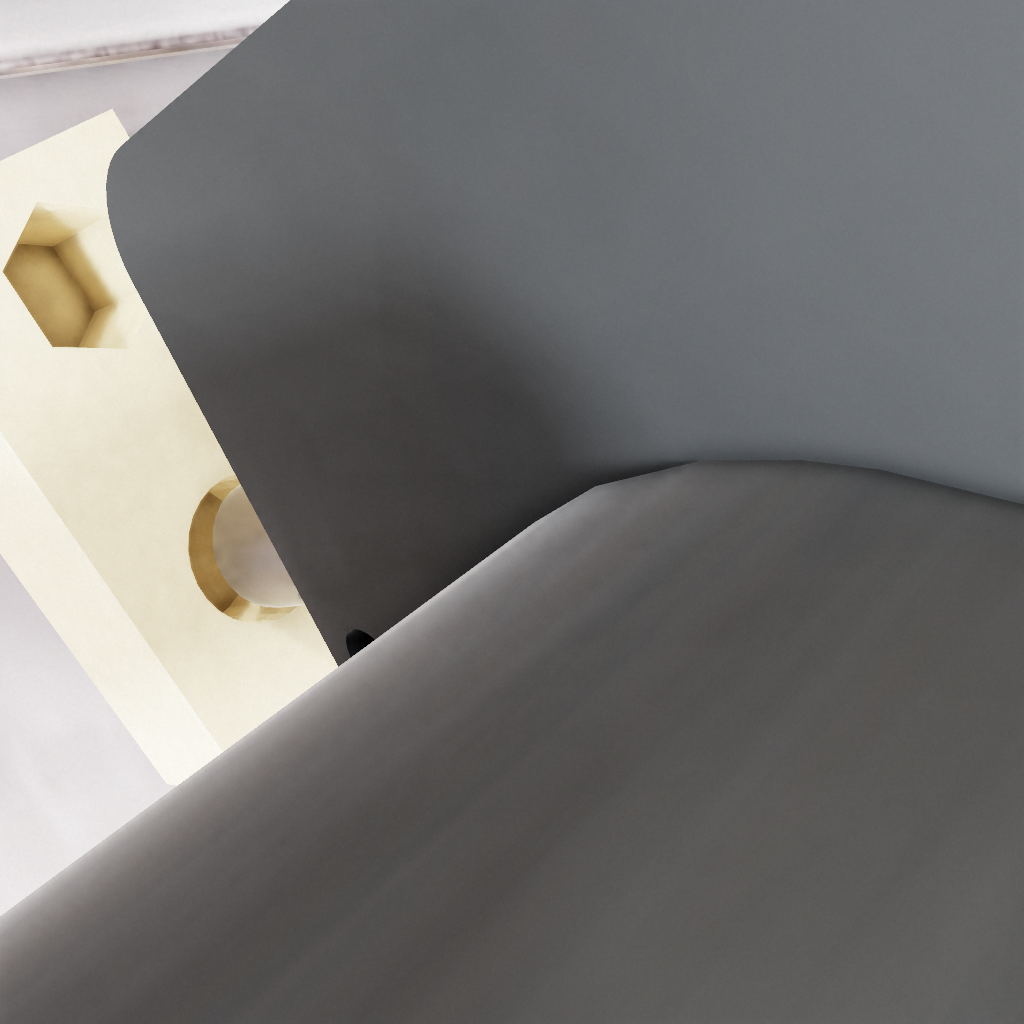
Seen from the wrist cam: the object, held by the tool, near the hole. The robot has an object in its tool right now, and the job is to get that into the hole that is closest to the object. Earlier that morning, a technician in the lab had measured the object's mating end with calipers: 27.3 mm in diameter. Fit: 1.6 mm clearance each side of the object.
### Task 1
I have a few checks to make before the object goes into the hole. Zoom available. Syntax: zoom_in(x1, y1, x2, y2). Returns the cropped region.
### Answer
zoom_in(130, 430, 430, 730)
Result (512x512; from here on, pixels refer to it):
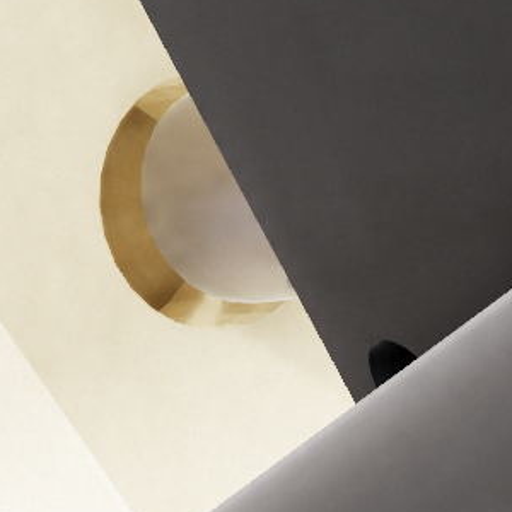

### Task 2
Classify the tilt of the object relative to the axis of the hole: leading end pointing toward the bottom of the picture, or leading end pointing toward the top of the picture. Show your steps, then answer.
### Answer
Leading end at (235, 192)
10 mm back along its center line: (281, 182)
If it were straight, that would be at (283, 186)
The difference has a component of 4.7 px toward the top of the picture
At about 8.74 px/mm, that's 4.7 / 8.74 = 0.5 mm
Its rear end leans asin(0.5 / 10) = 3° that way, so its leading end points toward the bottom of the picture
So: Down

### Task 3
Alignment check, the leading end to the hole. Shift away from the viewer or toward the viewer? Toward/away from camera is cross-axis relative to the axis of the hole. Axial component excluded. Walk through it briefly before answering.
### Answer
Leading end at (235, 192), hole at (216, 199)
Gap along the axis ≈ 1.5 mm
Pushed straight in, it lands at (228, 193)
Its miss has a component of 12.4 px away from the viewer
Scale that way ≈ 7.28 px/mm
Offset = 12.4 / 7.28 = 1.7 mm
So: Toward
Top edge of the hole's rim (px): (200, 70)
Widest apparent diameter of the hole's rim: 258 px
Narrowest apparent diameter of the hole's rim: 222 px
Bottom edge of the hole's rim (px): (232, 329)
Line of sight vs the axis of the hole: 32°
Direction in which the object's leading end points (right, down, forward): [-0.67, 0.14, 0.73]
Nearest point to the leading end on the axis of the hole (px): (223, 199)
